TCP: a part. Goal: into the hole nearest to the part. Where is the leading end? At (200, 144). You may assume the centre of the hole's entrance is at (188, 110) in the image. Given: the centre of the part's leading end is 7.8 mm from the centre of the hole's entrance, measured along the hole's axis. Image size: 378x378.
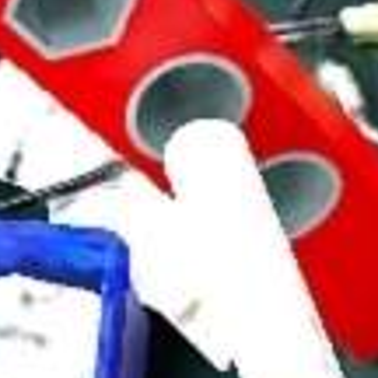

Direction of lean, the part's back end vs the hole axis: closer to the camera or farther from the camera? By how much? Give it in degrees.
Closer, 1 degree
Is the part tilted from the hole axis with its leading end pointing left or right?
Right
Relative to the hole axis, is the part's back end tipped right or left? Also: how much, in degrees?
Left, 2 degrees
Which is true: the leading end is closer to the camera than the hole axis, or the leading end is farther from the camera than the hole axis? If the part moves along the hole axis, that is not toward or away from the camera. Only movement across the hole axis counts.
Farther
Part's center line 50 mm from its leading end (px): (269, 318)
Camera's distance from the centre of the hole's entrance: 29.8 cm
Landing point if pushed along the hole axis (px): (189, 120)
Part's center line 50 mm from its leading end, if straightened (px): (278, 318)
